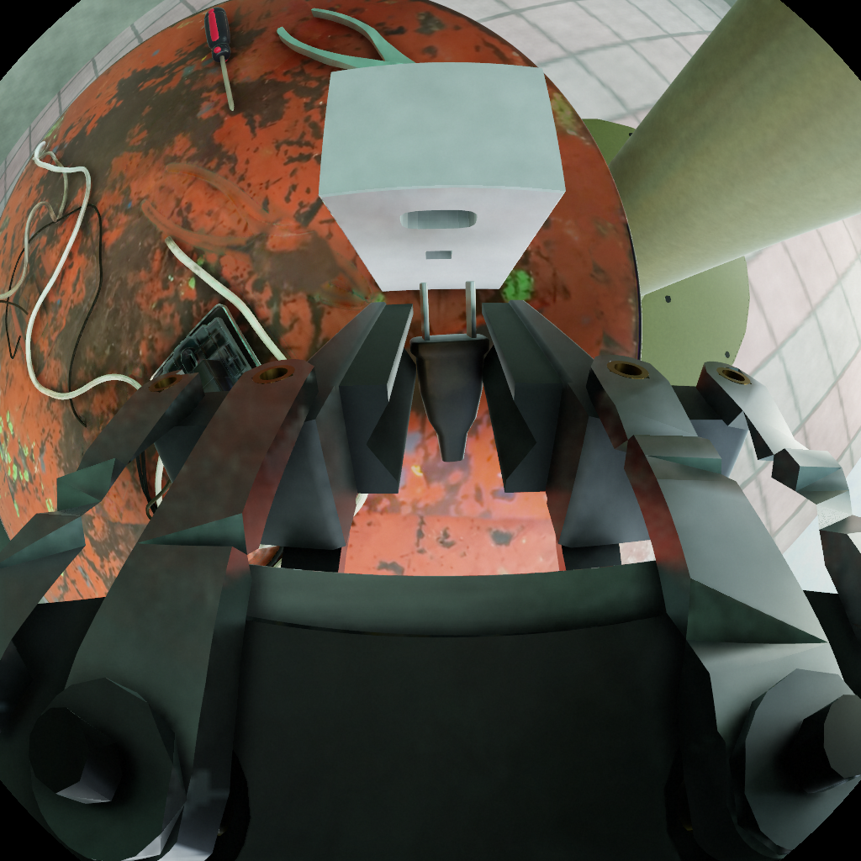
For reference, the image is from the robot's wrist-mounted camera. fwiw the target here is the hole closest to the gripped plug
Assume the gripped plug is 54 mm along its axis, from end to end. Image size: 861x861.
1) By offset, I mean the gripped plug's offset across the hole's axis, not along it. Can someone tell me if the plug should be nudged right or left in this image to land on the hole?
It should be nudged left.

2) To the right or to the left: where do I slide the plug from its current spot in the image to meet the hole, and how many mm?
To the left, 2 mm

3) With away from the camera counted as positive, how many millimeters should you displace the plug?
4 mm

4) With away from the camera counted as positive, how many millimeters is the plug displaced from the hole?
-4 mm

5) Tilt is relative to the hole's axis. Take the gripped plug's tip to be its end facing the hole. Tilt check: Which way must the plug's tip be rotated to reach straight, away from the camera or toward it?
The tip must be rotated 15° away from the camera.
